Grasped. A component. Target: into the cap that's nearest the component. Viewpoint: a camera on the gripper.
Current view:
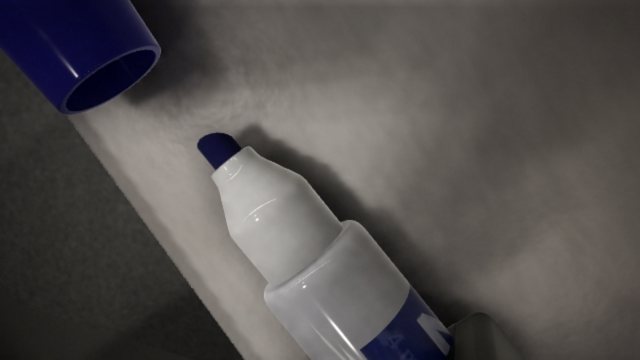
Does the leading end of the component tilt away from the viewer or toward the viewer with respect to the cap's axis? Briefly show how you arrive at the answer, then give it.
If it were straight, the component would be seen about 84° from end-on
It's seen about 81° from end-on
Its rear end leans 84 - 81 = 3° toward the viewer, so its leading end points away from the viewer
Answer: away
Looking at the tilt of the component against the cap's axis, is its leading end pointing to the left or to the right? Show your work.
Leading end at (204, 136)
30 mm back along its center line: (341, 304)
If it were straight, that would be at (333, 306)
The difference has a component of 7.4 px to the right
At about 7.13 px/mm, that's 7.4 / 7.13 = 1.0 mm
Its rear end leans asin(1.0 / 30) = 2° that way, so its leading end points to the left
Answer: left
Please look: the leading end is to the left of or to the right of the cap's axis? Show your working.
Leading end at (204, 136), cap at (112, 81)
Gap along the axis ≈ 12.9 mm
Pushed straight in, it lands at (145, 58)
Its miss has a component of 39.5 px to the right
Scale that way ≈ 7.63 px/mm
Offset = 39.5 / 7.63 = 5.2 mm
Answer: right
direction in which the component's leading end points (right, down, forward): [-0.63, -0.78, -0.06]
